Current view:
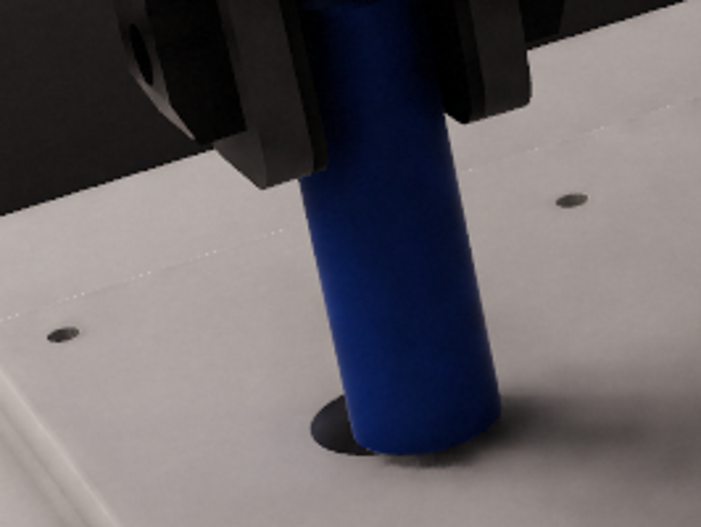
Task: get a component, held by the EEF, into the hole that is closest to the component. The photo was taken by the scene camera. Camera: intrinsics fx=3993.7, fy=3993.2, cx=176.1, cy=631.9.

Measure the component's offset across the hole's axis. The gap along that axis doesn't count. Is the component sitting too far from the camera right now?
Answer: No
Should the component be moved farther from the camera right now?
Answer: Yes
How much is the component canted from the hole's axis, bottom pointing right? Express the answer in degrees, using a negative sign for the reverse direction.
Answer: 1.0
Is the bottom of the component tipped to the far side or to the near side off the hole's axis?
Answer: Near side
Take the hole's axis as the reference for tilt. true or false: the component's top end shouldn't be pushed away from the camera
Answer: true
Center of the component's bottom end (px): (428, 424)
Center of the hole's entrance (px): (390, 415)
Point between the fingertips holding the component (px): (354, 59)
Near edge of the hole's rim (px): (397, 451)
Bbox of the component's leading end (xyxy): [353, 391, 502, 457]
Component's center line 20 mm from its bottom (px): (392, 250)
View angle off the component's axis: 66.9 deg
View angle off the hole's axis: 63.5 deg
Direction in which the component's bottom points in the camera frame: [0.21, 0.88, 0.43]
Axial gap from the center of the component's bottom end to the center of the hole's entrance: 1 mm
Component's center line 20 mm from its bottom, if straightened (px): (396, 253)
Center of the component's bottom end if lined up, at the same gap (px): (389, 409)
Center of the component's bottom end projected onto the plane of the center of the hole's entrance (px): (429, 430)
